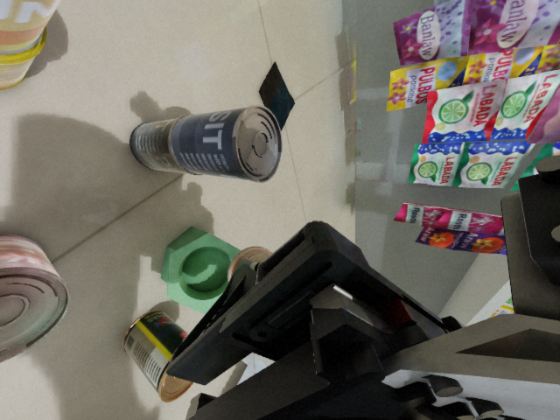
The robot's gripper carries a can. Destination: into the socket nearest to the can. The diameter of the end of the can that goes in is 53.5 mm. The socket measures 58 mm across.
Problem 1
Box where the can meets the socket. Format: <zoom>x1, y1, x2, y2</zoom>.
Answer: <zoom>140, 200, 340, 400</zoom>
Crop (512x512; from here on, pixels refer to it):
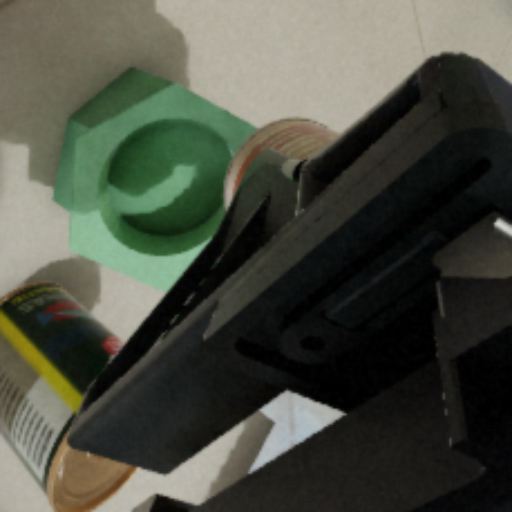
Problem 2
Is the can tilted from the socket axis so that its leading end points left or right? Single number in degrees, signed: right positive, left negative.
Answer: -5
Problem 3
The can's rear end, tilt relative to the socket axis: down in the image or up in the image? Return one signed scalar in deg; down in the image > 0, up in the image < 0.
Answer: 4
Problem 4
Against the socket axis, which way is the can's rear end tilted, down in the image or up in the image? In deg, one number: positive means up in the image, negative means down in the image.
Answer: -4
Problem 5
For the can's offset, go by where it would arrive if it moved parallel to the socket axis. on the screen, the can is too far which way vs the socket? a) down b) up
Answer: b
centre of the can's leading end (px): [291, 184]
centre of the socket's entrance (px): [171, 185]
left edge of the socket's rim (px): [97, 190]
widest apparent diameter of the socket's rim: 148 px
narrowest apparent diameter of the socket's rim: 131 px
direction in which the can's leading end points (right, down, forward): [-0.41, 0.05, 0.91]
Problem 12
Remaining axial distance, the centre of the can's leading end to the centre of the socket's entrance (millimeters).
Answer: Hard to tell from nearly end-on: roughly 20 to 45 mm. A look from the side would settle it.
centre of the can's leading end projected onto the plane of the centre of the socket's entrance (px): [275, 170]
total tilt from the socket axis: 6°
